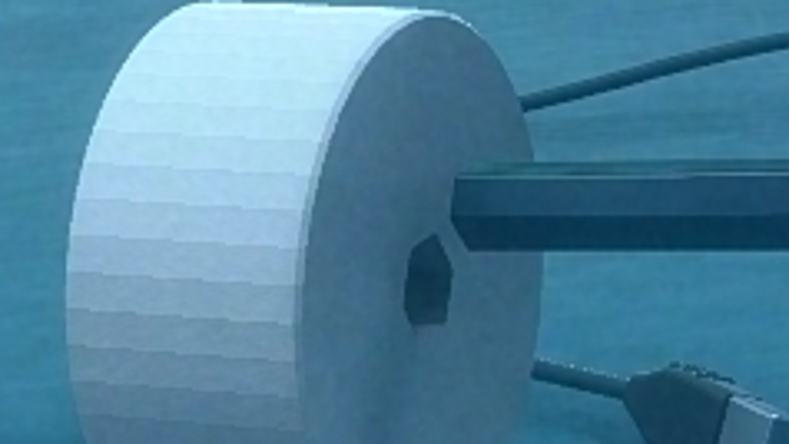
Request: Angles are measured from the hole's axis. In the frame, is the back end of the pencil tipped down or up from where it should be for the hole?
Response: up

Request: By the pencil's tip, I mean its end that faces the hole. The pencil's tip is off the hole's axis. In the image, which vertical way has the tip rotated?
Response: Down

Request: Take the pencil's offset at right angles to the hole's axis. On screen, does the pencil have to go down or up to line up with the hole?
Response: Down

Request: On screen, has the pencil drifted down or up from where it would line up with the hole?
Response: Up

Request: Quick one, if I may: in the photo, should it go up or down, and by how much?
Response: Down, 7.9 mm

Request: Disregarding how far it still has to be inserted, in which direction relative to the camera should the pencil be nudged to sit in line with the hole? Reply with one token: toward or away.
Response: away

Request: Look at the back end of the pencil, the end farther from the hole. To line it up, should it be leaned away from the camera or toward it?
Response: Away

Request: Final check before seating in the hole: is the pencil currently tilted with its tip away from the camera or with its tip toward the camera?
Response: It is tilted with its tip 7° away from the camera.
